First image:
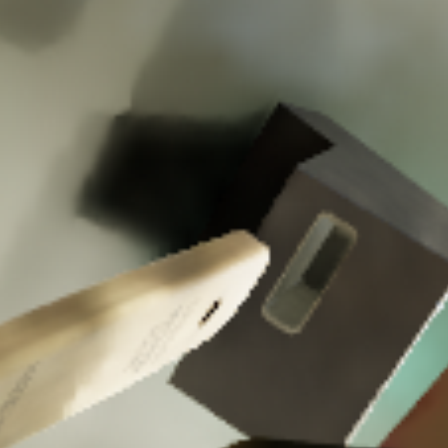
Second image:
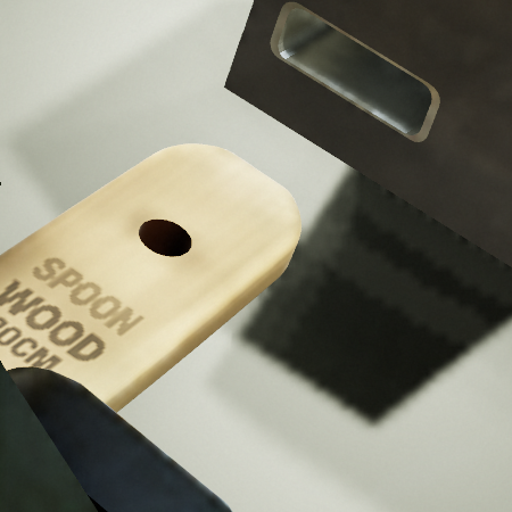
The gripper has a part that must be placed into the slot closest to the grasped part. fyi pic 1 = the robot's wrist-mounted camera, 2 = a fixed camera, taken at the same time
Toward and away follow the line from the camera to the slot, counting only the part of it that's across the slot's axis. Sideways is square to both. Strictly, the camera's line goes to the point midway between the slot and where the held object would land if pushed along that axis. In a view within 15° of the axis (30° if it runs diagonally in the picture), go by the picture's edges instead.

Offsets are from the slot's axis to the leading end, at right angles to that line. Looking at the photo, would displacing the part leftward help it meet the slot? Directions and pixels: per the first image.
No
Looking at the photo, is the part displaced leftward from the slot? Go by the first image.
Yes
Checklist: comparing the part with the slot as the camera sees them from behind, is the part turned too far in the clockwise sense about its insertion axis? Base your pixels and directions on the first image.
Yes
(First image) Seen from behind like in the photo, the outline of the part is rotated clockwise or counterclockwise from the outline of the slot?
clockwise
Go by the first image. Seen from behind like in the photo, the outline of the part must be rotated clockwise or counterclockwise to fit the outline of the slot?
counterclockwise
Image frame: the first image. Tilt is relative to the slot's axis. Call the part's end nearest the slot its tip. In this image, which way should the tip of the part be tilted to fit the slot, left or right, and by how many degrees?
Left, 4 degrees
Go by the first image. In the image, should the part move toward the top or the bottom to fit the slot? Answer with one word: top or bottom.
bottom
